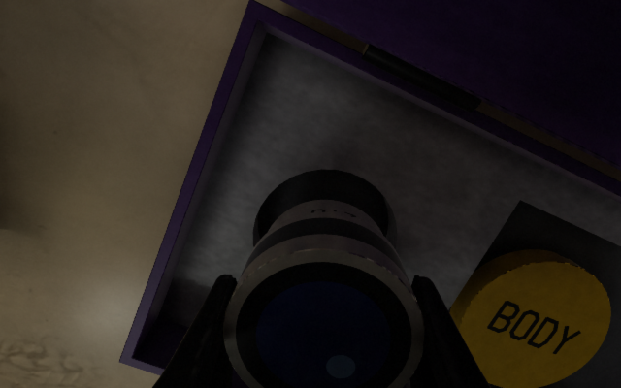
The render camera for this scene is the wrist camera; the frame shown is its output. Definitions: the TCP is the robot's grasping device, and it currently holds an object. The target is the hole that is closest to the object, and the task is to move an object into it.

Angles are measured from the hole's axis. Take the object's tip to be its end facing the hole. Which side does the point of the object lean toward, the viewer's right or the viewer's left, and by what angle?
The viewer's right, 4°
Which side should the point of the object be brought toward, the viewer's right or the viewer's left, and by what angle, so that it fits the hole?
The viewer's left, 4°
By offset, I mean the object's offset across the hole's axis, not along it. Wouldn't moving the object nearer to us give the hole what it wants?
Yes
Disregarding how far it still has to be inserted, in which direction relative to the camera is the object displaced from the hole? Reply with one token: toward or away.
away
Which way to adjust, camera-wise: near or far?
Near.
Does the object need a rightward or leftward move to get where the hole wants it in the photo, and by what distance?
Rightward, 1.2 mm
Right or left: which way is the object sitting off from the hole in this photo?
left
